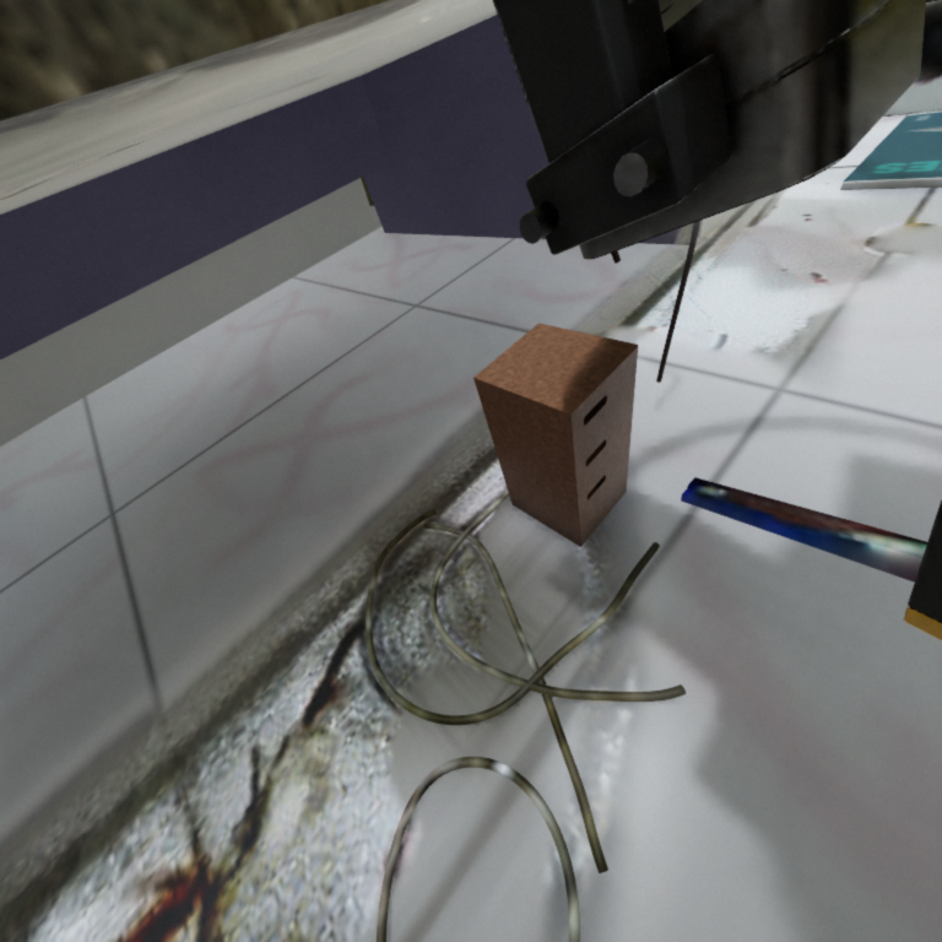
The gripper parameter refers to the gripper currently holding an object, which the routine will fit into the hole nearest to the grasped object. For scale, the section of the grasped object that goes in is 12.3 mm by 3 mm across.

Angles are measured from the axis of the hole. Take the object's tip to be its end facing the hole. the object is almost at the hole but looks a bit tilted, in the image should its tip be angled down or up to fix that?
its tip should be angled up.
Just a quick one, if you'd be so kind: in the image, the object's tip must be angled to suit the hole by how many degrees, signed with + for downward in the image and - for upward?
-6.3°
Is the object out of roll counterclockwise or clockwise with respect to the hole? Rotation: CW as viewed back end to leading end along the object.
Clockwise
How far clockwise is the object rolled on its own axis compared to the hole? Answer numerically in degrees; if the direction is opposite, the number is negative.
14.6
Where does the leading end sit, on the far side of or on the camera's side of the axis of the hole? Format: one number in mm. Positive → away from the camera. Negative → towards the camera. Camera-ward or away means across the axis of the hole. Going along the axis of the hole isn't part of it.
-2.1
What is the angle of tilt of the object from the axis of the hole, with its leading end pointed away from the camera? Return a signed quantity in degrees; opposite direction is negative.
7.2
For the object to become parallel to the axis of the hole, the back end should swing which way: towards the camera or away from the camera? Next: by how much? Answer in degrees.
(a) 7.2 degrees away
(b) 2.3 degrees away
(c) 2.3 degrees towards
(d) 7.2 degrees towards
a
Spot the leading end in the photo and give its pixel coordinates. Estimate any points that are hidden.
(687, 488)
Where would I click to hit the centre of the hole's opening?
(596, 453)
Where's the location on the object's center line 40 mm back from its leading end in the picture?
(868, 544)
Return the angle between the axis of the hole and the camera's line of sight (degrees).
68.3 degrees
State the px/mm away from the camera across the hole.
1.0
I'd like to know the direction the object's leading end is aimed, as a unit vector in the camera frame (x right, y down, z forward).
[-0.64, -0.29, 0.71]
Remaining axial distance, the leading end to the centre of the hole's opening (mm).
32.1 mm
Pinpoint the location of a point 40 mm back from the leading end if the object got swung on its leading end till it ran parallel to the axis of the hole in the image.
(856, 560)
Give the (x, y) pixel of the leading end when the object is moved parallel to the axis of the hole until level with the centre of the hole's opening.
(595, 449)
